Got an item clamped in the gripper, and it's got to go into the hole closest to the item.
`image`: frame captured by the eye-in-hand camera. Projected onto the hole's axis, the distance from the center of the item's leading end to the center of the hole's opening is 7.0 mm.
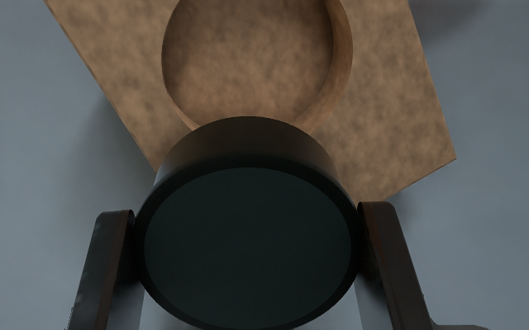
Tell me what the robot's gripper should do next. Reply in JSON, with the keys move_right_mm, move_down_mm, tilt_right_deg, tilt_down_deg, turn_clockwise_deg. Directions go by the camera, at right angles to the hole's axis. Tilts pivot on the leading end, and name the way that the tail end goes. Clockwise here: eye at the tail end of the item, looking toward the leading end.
{"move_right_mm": 5.1, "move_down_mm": -30.9, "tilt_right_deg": 13, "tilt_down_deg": -7, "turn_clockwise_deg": 0}
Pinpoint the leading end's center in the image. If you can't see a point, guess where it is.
[248, 200]
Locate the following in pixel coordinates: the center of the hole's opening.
[261, 61]
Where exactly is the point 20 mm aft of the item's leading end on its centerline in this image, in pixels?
[248, 256]
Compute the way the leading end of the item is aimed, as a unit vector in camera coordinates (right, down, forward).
[-0.03, -0.50, 0.87]
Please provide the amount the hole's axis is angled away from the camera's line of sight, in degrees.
19 deg
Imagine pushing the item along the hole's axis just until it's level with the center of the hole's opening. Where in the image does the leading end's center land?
[241, 188]
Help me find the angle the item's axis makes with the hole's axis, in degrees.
15 deg
